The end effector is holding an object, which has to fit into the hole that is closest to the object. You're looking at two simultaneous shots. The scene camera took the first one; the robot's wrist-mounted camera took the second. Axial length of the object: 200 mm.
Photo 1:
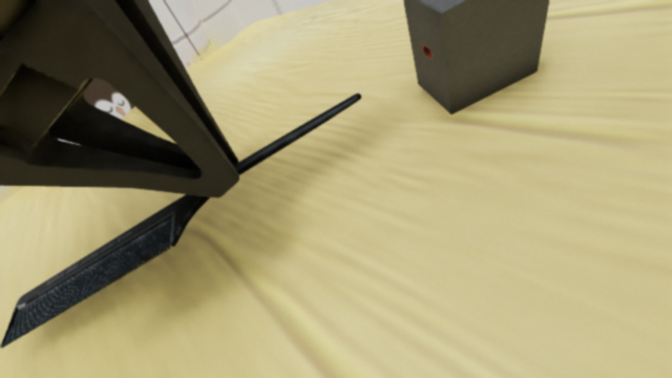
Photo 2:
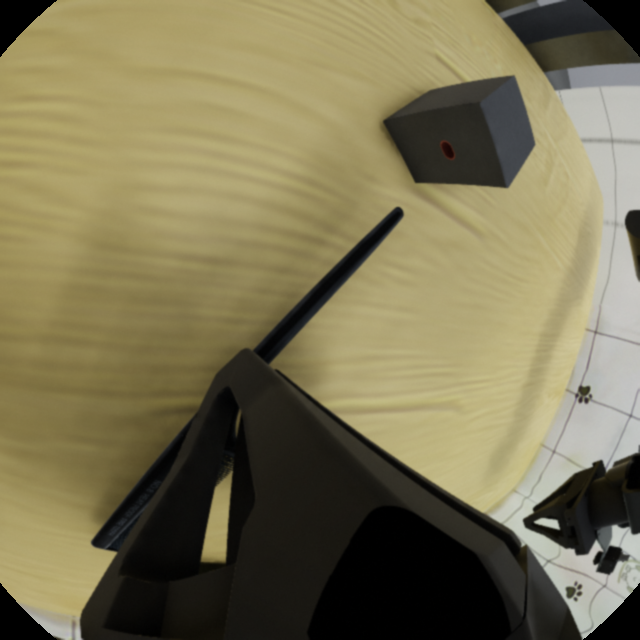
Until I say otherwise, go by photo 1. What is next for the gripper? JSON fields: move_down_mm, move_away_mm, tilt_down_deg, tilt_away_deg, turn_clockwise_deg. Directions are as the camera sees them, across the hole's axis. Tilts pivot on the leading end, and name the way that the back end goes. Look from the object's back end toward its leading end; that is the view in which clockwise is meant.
{"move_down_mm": -2.9, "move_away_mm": 3.4, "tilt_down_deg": -3, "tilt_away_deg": -1, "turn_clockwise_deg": 0}
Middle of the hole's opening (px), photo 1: (427,52)
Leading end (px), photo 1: (360,94)
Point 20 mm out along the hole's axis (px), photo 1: (386,73)
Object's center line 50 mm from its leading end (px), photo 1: (265,152)
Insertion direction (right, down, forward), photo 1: [0.89, -0.45, -0.08]
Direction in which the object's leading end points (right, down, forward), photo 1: [0.87, -0.49, -0.11]
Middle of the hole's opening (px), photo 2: (447,150)
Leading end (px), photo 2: (401,209)
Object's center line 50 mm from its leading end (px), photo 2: (293,321)
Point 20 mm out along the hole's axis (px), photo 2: (421,175)
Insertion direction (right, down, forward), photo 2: [0.67, -0.73, 0.11]
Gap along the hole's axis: 34.5 mm
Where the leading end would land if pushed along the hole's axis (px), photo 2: (450,160)
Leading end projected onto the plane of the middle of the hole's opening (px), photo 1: (432,57)
